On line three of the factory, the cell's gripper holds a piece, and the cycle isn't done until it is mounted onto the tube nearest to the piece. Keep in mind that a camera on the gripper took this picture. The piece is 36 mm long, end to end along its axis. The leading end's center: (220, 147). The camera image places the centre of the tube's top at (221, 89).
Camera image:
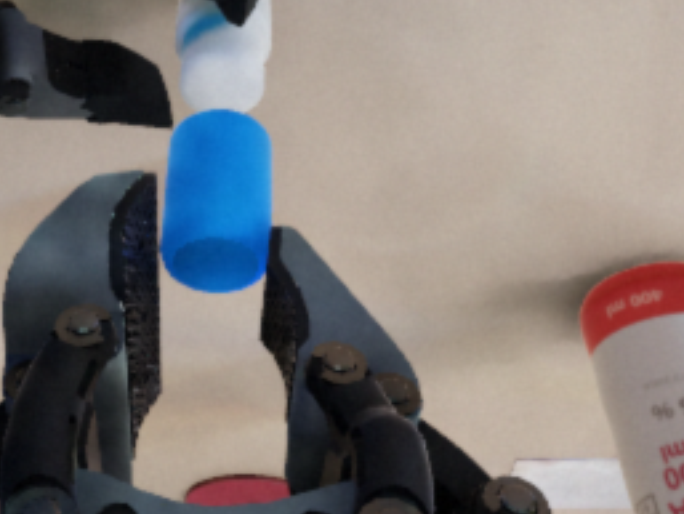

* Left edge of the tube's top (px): (178, 88)
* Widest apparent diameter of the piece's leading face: 102 px
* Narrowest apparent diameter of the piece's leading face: 74 px
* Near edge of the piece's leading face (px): (221, 108)
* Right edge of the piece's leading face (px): (271, 149)
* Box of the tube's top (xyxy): [179, 56, 264, 120]
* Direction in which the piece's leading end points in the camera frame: [0.06, -0.74, 0.67]
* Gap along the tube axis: 20.9 mm
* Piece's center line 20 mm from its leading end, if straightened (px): (218, 212)
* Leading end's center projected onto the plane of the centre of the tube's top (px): (222, 88)
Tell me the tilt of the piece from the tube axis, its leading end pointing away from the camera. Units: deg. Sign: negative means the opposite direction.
3
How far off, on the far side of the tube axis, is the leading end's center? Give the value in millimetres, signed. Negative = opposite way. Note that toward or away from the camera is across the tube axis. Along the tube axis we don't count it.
-0.6
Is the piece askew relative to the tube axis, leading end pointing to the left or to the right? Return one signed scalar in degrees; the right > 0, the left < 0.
1
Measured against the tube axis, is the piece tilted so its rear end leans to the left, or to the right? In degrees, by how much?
1 degree left
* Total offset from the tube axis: 0.6 mm
